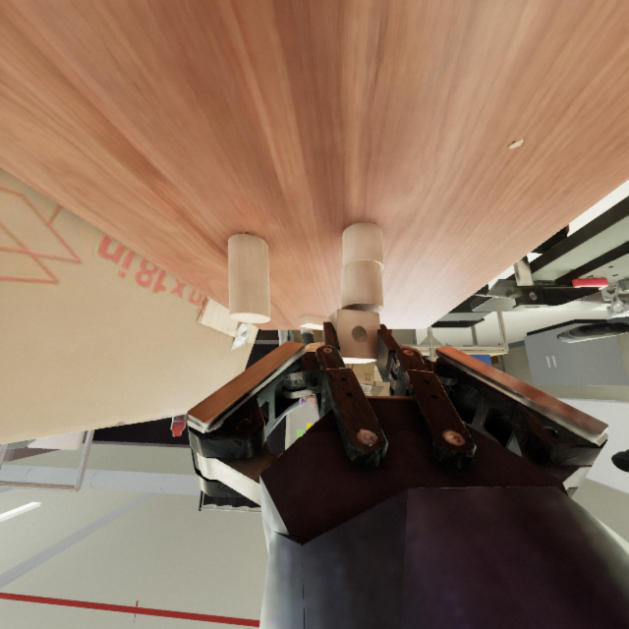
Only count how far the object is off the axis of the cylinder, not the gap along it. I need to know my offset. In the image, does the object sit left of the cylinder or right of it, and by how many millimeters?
Left of it, 8 mm

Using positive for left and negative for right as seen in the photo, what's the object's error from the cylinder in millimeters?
+8 mm

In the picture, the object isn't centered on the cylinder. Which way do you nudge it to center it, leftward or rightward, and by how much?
Rightward, 8 mm
